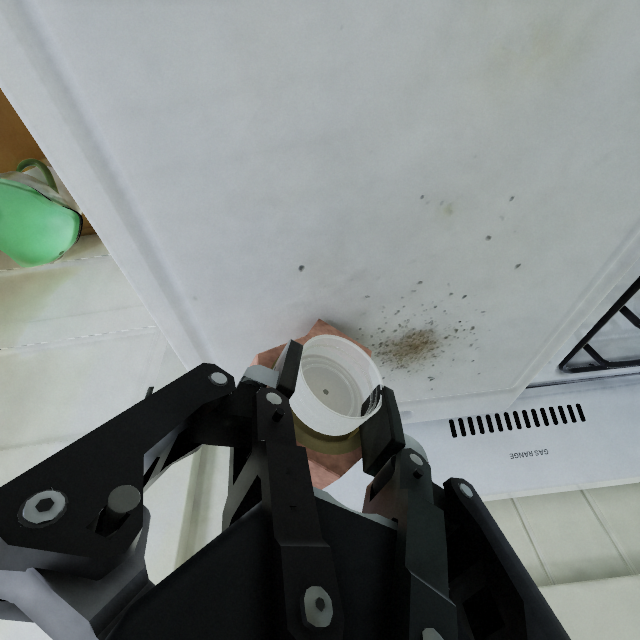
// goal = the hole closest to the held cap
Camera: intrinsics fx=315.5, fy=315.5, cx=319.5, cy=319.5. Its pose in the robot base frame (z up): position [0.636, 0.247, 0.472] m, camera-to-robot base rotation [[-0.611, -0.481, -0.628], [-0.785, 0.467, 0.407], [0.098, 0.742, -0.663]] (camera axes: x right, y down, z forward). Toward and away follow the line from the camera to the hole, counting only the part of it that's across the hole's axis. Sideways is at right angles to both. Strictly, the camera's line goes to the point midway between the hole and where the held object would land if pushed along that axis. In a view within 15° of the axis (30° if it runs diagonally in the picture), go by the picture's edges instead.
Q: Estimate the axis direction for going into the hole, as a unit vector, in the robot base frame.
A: [-0.43, 0.90, 0.00]
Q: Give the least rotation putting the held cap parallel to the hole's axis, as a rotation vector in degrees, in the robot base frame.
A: [0, 0, 0]
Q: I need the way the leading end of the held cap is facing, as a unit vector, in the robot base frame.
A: [-0.43, 0.90, 0.00]
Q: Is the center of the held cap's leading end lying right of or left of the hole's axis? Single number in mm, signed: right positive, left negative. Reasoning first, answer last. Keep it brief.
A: Leading end at (325, 392), hole at (323, 394)
Gap along the axis ≈ 4.0 mm
Pushed straight in, it lands at (321, 396)
Its miss has a component of 0.0 px left
Scale that way ≈ 2.03 px/mm
Offset = 0.0 / 2.03 = 0.0 mm
=> 0.0
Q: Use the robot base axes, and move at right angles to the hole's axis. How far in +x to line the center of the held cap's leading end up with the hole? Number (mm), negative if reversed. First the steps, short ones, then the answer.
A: Move right ≈ 0.0 mm, along [-0.66, -0.32, 0.68]
Move away from the camera ≈ 2.3 mm, along [-0.62, -0.30, -0.73]
x: 0.0 × -0.66 + 2.3 × -0.62 = -1.4 mm
=> -1.4
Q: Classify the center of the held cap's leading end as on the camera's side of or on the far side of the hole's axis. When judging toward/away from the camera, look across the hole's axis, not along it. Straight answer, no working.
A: camera's side
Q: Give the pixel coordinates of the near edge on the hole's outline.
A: (295, 424)
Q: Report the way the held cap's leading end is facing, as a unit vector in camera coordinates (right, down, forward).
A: [-0.45, 0.63, 0.63]
